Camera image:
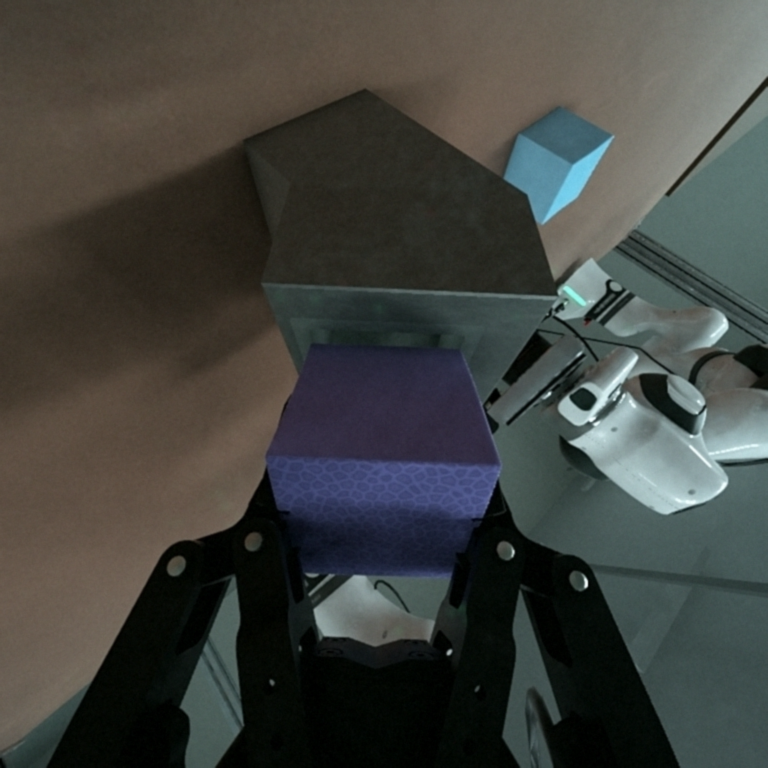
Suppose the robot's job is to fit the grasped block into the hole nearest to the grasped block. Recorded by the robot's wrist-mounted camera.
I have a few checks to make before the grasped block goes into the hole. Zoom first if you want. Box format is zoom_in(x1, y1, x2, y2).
zoom_in(160, 220, 510, 570)
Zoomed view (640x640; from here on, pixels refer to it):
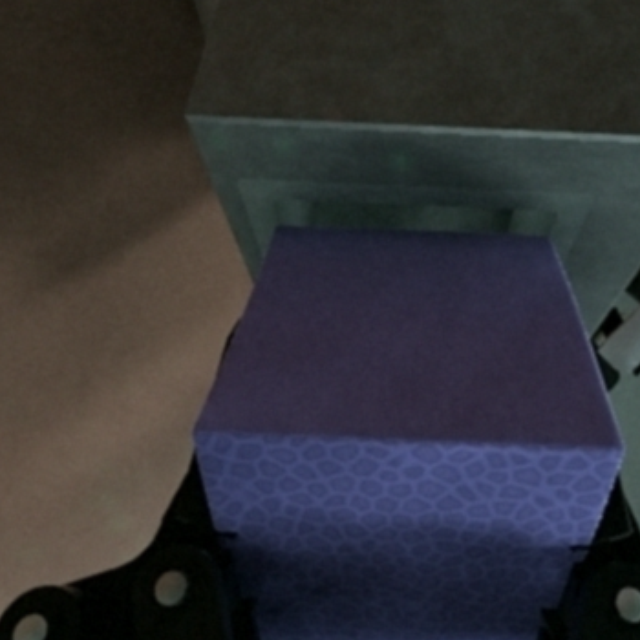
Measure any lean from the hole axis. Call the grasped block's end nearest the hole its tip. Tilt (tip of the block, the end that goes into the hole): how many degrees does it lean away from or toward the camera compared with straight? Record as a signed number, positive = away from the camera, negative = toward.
26°
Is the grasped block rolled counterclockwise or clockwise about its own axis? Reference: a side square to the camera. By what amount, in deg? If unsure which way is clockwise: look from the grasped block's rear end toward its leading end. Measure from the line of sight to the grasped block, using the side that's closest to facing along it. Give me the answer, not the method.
clockwise, 1 degree
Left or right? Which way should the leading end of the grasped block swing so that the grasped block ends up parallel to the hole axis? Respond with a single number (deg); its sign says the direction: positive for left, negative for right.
-1
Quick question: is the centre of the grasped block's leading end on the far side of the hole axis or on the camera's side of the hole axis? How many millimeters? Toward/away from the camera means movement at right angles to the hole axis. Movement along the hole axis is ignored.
0 mm
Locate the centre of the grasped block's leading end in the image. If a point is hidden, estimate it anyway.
[408, 337]
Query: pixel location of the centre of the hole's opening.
[411, 279]
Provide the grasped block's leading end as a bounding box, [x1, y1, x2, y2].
[275, 222, 551, 427]
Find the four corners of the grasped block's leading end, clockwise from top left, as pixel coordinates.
[275, 222], [551, 233], [512, 427], [295, 419]
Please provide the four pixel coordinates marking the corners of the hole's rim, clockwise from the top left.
[270, 198], [559, 211], [508, 336], [307, 327]
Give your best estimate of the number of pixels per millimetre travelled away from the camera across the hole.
2.0
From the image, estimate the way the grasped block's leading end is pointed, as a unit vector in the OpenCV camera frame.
[0.01, -0.57, 0.82]
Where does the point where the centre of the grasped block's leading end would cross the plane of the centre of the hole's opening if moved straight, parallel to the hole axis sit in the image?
[410, 279]
